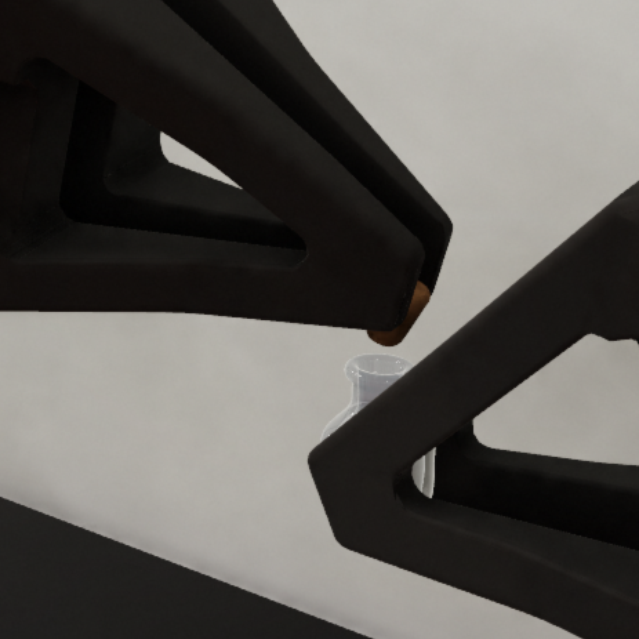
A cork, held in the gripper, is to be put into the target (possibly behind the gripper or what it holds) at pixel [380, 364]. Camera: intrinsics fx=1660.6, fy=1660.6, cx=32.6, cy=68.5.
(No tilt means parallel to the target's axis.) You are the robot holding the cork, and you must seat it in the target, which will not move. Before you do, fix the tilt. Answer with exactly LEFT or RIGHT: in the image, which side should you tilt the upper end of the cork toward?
LEFT
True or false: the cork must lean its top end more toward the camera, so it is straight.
False
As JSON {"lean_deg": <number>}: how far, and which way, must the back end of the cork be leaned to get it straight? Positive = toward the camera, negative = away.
{"lean_deg": -7}
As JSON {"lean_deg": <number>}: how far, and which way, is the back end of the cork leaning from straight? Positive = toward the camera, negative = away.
{"lean_deg": 7}
